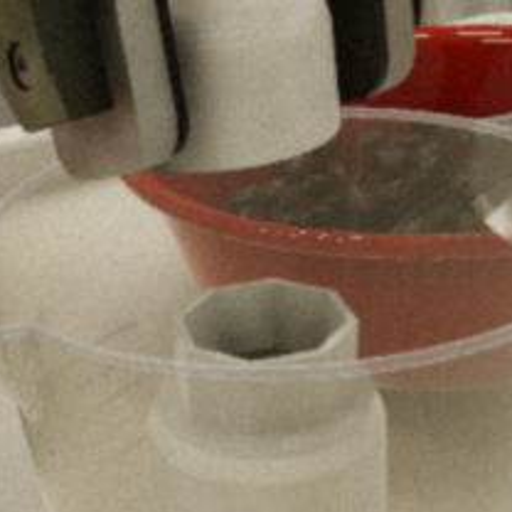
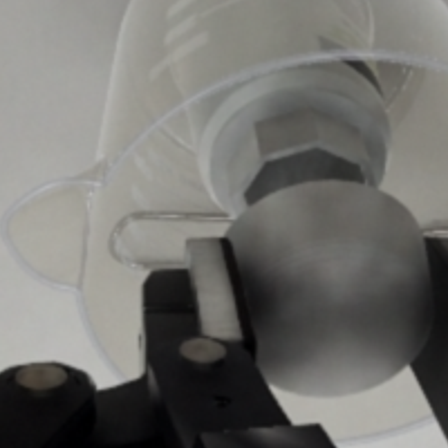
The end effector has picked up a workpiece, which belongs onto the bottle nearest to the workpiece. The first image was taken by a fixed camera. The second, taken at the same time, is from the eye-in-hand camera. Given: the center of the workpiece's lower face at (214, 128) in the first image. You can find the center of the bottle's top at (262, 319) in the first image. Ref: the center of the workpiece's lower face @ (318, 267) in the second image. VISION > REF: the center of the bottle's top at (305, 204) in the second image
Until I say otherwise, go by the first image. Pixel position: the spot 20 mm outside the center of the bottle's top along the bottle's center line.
(260, 182)
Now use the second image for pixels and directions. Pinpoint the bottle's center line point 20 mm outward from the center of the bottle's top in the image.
(322, 275)
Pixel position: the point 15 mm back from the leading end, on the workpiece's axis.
(334, 332)
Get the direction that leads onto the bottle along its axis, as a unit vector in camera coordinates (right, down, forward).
[0.03, -0.61, 0.79]
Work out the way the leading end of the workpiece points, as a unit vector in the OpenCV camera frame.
[0.03, -0.61, 0.79]
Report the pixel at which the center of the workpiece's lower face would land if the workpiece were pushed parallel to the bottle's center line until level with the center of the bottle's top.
(297, 173)
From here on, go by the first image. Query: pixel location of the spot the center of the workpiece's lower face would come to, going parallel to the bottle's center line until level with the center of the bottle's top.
(222, 309)
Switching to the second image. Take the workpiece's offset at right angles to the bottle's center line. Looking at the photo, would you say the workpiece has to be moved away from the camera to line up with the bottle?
Yes
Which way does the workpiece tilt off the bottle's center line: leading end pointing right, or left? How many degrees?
Left, 1°
